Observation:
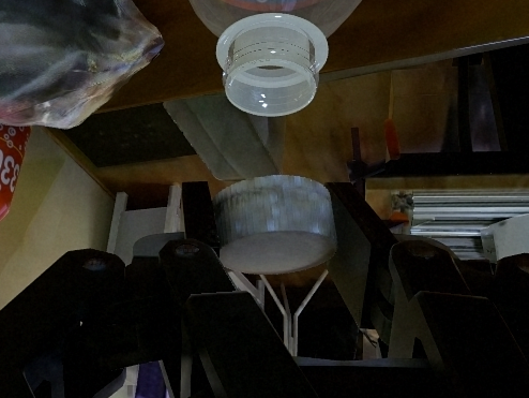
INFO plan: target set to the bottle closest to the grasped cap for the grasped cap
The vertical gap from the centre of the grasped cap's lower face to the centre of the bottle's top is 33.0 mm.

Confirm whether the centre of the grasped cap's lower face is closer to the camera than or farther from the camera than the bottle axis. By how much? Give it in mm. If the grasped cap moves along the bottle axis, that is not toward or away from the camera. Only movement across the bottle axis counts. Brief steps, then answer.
Leading end at (269, 202), bottle at (269, 91)
Gap along the axis ≈ 33.0 mm
Pushed straight on, it lands at (272, 99)
Its miss has a component of 8.3 px farther from the camera
Scale that way ≈ 2.12 px/mm
Offset = 8.3 / 2.12 = 3.9 mm
=> 3.9 mm farther
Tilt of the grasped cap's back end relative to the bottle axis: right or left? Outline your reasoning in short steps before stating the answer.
Leading end at (269, 202)
10 mm back along its center line: (273, 237)
If it were straight, that would be at (267, 237)
The difference has a component of 6.1 px right
At about 4.08 px/mm, that's 6.1 / 4.08 = 1.5 mm
Its back end leans asin(1.5 / 10) = 9° that way, so its leading end points left
=> right
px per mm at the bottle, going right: 3.6
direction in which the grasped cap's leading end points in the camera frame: [0.00, -0.85, 0.52]
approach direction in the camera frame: [0.15, -0.84, 0.51]
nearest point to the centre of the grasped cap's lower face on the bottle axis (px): (265, 194)
